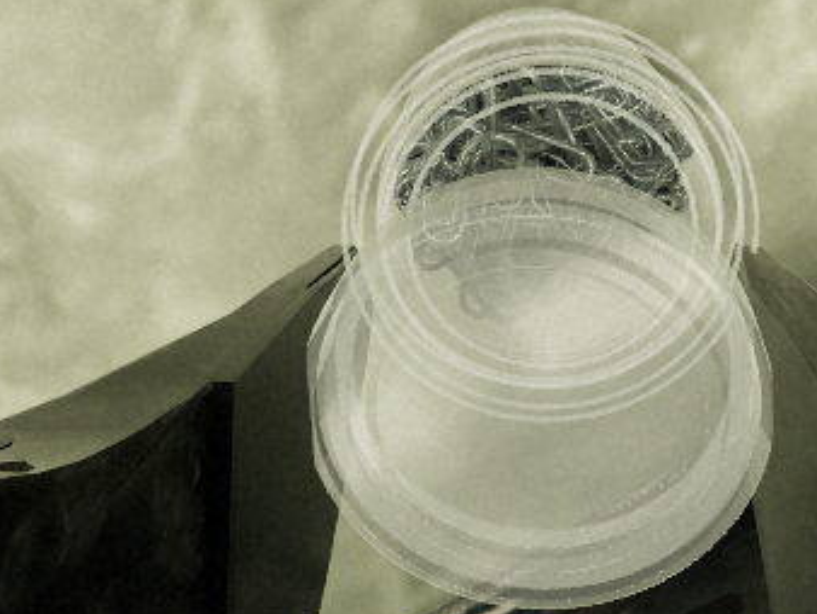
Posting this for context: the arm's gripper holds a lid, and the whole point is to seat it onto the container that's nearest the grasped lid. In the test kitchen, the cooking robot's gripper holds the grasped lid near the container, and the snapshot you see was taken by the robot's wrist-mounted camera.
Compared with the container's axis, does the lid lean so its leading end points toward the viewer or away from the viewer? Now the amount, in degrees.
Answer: 1° toward
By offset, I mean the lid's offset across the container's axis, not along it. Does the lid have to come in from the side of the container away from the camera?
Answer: Yes
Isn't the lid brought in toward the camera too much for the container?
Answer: No
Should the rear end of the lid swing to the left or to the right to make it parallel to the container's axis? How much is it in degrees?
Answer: 6° right
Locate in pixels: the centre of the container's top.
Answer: (553, 239)
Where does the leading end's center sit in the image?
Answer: (540, 373)
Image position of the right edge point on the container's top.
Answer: (724, 217)
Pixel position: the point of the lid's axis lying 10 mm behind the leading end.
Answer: (536, 413)
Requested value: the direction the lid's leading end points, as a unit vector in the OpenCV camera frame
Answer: [0.04, -0.34, 0.94]
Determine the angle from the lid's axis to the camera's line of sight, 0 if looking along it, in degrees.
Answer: 30
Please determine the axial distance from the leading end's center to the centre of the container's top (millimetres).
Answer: 11.1
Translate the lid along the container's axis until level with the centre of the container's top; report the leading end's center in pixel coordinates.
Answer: (537, 336)
